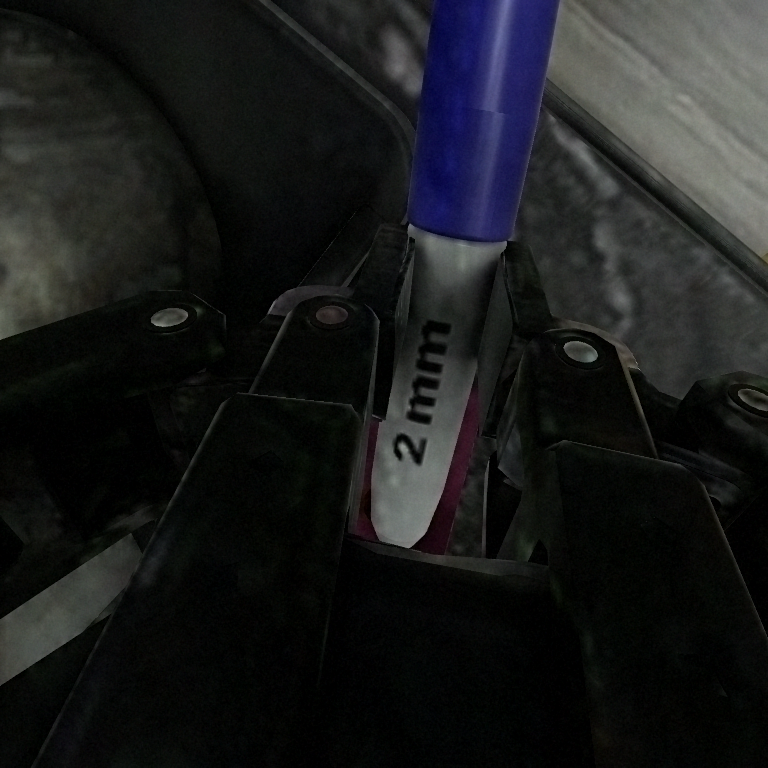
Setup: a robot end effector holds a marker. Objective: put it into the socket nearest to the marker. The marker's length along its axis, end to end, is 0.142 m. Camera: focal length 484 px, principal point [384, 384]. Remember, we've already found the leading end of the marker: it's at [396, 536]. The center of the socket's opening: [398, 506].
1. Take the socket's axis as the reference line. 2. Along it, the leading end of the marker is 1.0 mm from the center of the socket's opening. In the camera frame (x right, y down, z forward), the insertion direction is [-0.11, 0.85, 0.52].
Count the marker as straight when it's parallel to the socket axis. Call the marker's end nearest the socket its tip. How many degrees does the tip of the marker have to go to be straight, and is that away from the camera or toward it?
3°, away from the camera
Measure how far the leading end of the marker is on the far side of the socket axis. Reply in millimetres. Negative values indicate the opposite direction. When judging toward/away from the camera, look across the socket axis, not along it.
-12.3
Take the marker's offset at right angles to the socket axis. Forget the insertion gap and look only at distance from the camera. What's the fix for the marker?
Move it away from the camera.
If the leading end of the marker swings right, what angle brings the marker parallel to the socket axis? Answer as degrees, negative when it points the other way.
0
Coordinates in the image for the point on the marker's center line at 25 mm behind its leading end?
[409, 465]
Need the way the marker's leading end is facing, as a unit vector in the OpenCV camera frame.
[-0.12, 0.87, 0.48]
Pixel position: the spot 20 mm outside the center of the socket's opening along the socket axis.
[407, 455]
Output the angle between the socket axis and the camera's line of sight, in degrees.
45
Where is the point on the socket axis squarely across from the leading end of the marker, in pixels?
[399, 504]
